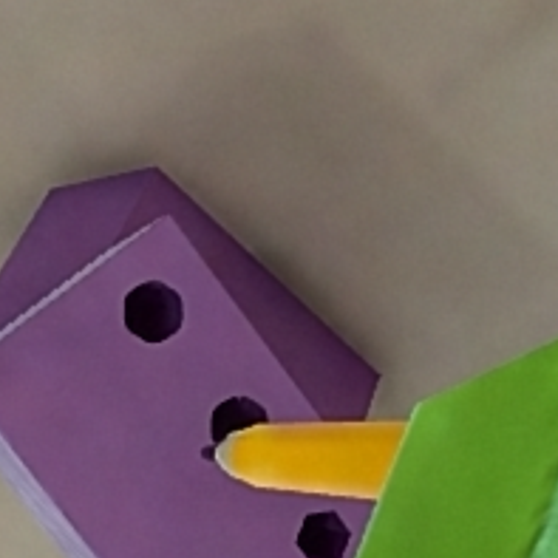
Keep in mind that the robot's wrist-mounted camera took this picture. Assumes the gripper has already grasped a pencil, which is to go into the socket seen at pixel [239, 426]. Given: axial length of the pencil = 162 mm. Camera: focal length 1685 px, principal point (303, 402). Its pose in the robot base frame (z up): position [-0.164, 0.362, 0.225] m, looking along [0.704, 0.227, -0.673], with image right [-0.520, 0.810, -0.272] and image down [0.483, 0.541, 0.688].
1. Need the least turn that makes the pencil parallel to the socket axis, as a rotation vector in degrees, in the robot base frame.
[1, 1, 1]

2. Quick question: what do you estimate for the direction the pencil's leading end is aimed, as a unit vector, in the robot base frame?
[0.84, -0.02, -0.55]

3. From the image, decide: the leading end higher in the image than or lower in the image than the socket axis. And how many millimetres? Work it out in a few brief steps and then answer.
Leading end at (205, 453), socket at (239, 426)
Gap along the axis ≈ 14.4 mm
Pushed straight in, it lands at (182, 451)
Its miss has a component of 25.4 px toward the bottom of the picture
Scale that way ≈ 7.0 px/mm
Offset = 25.4 / 7.0 = 3.6 mm
So: lower, 3.6 mm

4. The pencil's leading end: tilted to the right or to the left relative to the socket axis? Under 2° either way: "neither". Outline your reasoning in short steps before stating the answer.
Leading end at (205, 453)
50 mm back along its center line: (322, 458)
If it were straight, that would be at (312, 458)
The difference has a component of 10.3 px to the right
At about 9.07 px/mm, that's 10.3 / 9.07 = 1.1 mm
Its back end leans asin(1.1 / 50) = 1° that way, so its leading end points to the left
So: neither

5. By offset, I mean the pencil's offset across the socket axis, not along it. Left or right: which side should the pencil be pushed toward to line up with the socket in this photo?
right

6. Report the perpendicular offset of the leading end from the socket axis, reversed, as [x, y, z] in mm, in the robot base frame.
[-4.2, 5.1, -6.3]
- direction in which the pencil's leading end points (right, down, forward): [-0.30, 0.02, 0.95]
